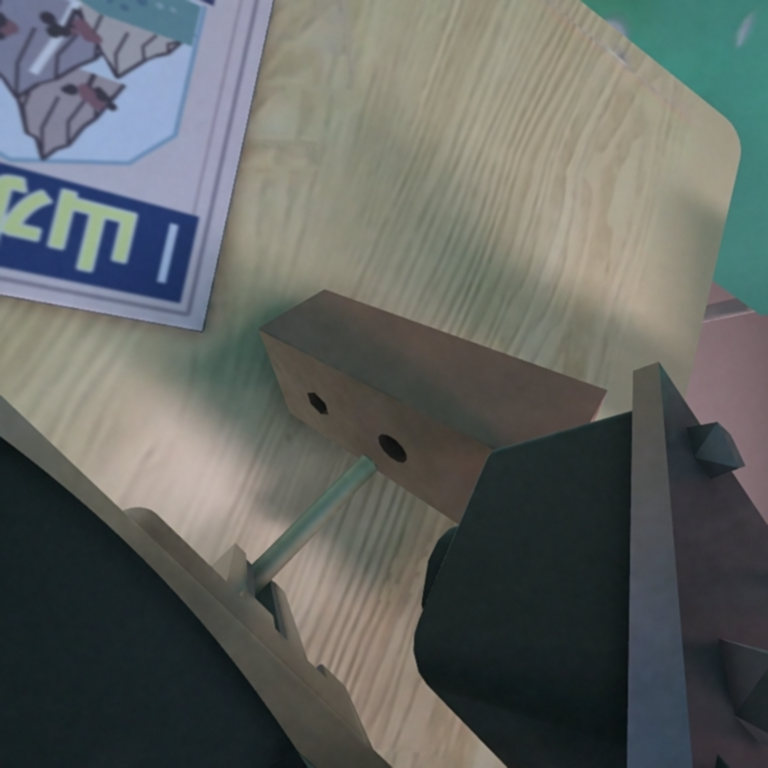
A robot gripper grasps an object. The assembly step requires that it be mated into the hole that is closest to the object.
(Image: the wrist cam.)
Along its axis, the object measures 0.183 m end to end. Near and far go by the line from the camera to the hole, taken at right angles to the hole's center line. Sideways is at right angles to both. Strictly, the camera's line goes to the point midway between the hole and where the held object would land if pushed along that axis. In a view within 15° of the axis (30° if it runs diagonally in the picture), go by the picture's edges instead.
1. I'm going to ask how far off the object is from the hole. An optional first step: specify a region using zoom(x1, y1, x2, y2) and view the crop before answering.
zoom(280, 370, 460, 550)
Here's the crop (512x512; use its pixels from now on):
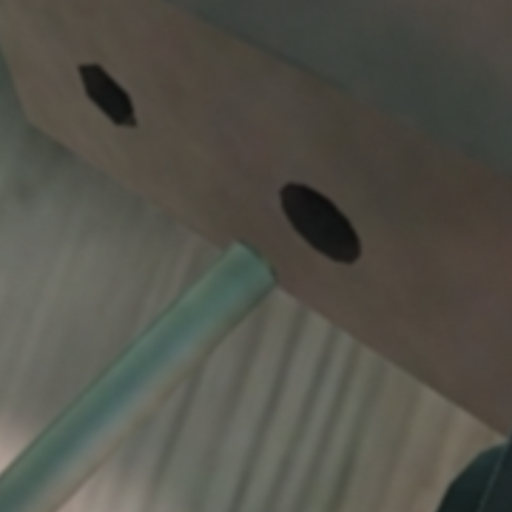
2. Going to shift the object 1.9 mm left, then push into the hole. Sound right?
Not yet. That move goes the wrong way. Tilt the object's back end 13° closer to the camera, pivoting on its leading end. Move the object 1.9 mm right. Then slide it straight in.
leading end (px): (259, 258)
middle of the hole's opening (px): (319, 223)
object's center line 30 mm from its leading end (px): (33, 488)
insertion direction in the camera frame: [0.64, -0.56, 0.53]
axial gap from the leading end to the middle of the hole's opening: 7.8 mm
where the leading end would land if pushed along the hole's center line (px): (307, 209)
